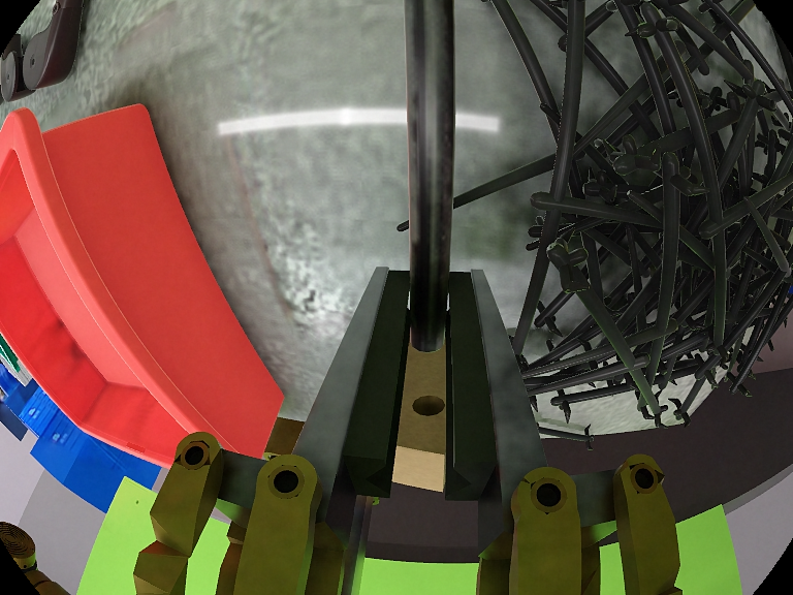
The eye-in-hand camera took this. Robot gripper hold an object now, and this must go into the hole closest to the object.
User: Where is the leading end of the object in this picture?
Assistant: (427, 345)
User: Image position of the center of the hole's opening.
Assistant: (428, 405)
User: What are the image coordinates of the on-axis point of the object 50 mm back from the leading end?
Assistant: (430, 219)
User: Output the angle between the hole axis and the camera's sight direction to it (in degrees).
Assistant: 35°
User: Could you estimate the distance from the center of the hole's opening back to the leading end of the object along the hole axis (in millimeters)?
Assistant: 34 mm
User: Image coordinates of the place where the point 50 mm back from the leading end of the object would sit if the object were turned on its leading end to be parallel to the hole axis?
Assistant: (419, 220)
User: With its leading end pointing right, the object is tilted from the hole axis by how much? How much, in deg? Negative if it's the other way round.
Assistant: -4
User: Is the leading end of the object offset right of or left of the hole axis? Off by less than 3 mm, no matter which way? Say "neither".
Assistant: neither
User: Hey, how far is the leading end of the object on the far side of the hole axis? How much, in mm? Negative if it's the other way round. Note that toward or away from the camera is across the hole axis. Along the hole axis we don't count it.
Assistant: 4
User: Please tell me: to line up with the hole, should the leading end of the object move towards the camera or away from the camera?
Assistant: towards
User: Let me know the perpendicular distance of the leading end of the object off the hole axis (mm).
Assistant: 4 mm
